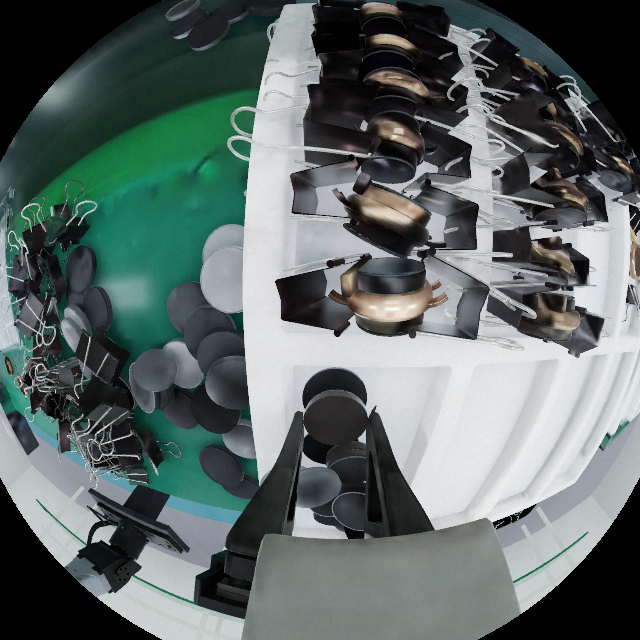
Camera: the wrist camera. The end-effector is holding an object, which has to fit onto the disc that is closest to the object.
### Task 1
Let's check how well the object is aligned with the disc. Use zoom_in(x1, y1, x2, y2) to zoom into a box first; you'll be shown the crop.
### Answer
zoom_in(260, 330, 390, 460)
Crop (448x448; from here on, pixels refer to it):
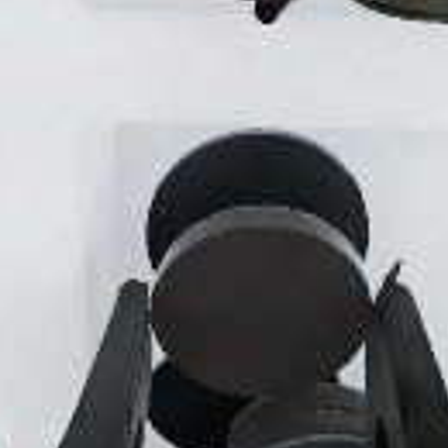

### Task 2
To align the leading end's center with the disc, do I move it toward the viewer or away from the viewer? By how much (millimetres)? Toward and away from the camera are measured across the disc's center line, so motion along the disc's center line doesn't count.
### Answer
0 mm
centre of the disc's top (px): x=259, y=240
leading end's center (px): x=261, y=293
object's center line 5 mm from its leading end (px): x=261, y=312
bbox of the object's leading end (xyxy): [156, 205, 365, 370]
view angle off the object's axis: 36 degrees
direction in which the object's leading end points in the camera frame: [0.05, -0.25, 0.97]
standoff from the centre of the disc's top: 16 mm
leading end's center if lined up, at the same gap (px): x=261, y=293
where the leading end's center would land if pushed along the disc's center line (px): x=259, y=241
